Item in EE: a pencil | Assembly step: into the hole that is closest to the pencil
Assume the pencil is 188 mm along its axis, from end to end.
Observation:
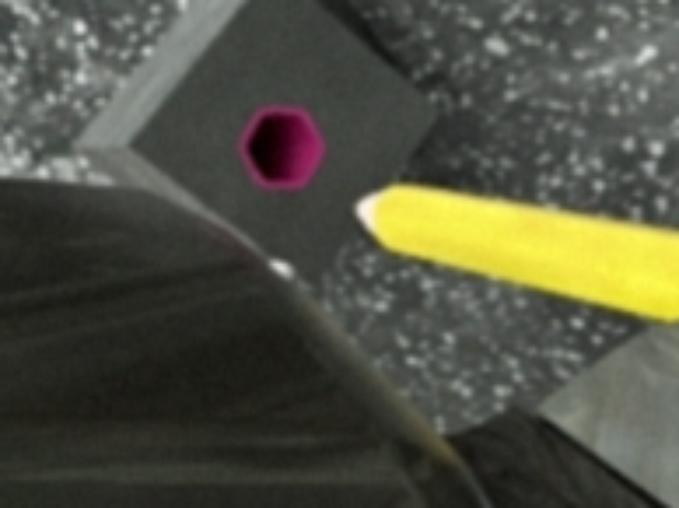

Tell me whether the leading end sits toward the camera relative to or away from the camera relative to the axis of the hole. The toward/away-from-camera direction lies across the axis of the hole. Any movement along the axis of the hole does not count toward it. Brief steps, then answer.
Leading end at (352, 206), hole at (282, 147)
Gap along the axis ≈ 27.1 mm
Pushed straight in, it lands at (268, 203)
Its miss has a component of 14.4 px toward the camera
Scale that way ≈ 7.73 px/mm
Offset = 14.4 / 7.73 = 1.9 mm
So: Toward
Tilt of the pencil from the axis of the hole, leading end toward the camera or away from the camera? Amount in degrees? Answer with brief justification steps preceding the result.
If it were straight, the pencil would be seen about 23° from end-on
It's seen about 25° from end-on
Its rear end leans 25 - 23 = 2° away from the camera, so its leading end points toward the camera
So: Toward, 2°
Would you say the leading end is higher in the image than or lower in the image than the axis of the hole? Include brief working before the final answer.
Leading end at (352, 206), hole at (282, 147)
Gap along the axis ≈ 27.1 mm
Pushed straight in, it lands at (268, 203)
Its miss has a component of 55.3 px down in the image
Scale that way ≈ 7.97 px/mm
Offset = 55.3 / 7.97 = 6.9 mm
So: Lower
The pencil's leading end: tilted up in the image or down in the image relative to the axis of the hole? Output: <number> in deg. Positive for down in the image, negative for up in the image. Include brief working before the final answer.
Leading end at (352, 206)
50 mm back along its center line: (609, 261)
If it were straight, that would be at (590, 215)
The difference has a component of 46.7 px down in the image
At about 12.19 px/mm, that's 46.7 / 12.19 = 3.8 mm
Its rear end leans asin(3.8 / 50) = 4° that way, so its leading end points up in the image
So: -4
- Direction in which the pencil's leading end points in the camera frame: [-0.58, -0.06, 0.81]
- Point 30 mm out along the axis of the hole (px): (378, 142)
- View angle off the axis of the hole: 20°
